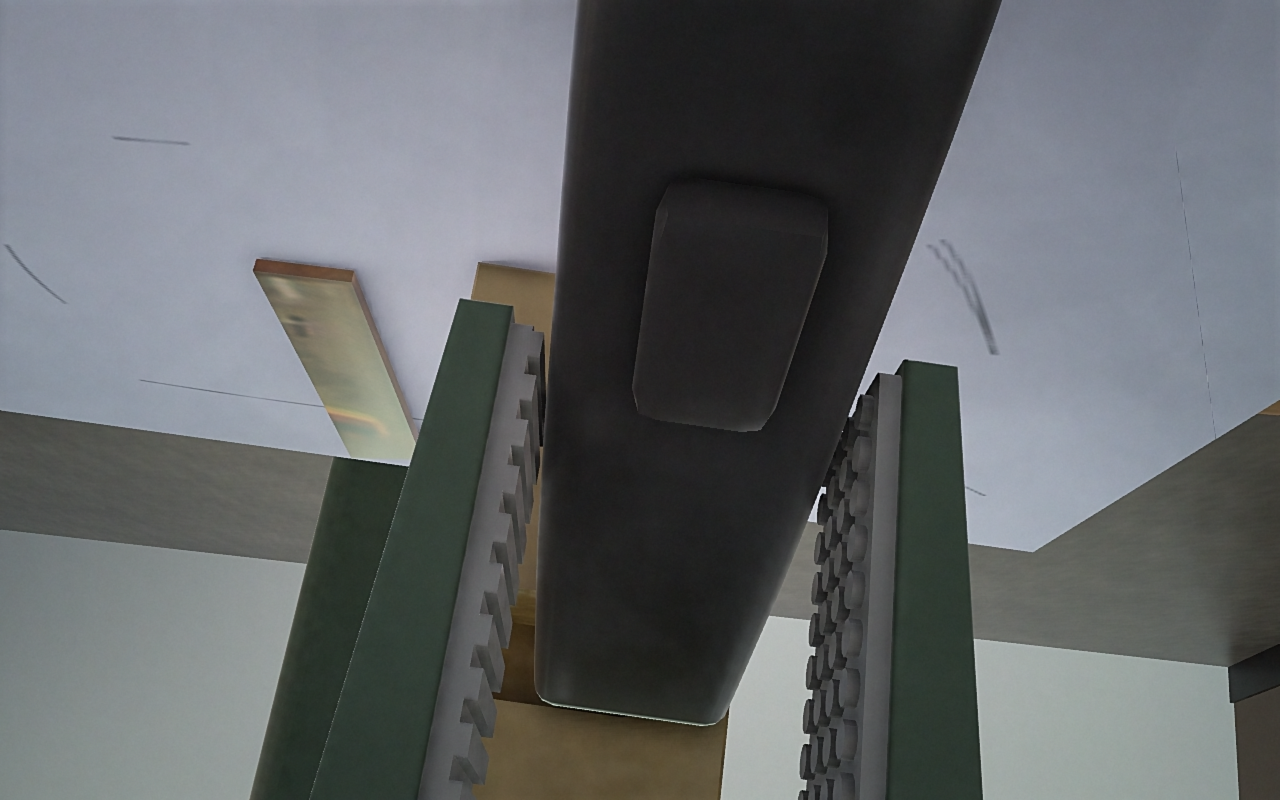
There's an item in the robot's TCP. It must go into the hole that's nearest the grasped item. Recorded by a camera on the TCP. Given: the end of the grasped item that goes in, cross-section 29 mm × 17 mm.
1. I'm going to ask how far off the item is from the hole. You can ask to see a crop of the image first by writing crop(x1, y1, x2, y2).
crop(300, 150, 940, 790)
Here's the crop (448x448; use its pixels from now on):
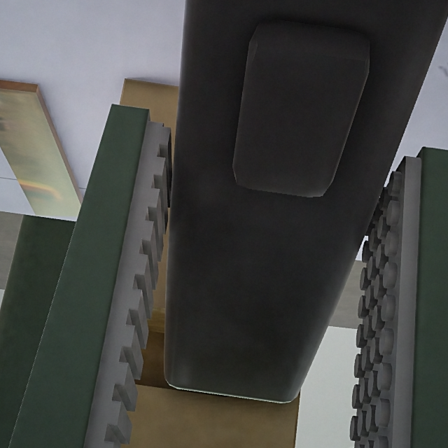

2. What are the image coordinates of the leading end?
(233, 360)

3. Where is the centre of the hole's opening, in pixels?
(179, 349)

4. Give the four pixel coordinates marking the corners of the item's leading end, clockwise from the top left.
(175, 316), (300, 333), (295, 407), (163, 388)

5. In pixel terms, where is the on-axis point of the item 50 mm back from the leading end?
(256, 253)

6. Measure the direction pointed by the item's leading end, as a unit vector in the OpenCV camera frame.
[-0.08, 0.55, 0.83]

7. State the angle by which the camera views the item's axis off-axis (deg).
21°

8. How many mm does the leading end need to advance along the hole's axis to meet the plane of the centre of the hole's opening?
Unclear when looking along the axis: roughly 0 to 10 mm. A side view would help.

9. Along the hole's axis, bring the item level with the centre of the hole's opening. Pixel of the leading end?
(231, 364)

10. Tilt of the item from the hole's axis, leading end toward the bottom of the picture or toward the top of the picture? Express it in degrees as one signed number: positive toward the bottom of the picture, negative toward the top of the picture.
12

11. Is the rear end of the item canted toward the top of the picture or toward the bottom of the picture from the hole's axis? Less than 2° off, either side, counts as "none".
up

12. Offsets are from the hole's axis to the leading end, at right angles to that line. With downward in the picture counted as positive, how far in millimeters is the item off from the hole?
+3 mm

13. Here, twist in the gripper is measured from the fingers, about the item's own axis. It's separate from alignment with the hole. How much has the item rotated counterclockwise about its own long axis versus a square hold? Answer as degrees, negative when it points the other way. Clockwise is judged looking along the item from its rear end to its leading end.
0
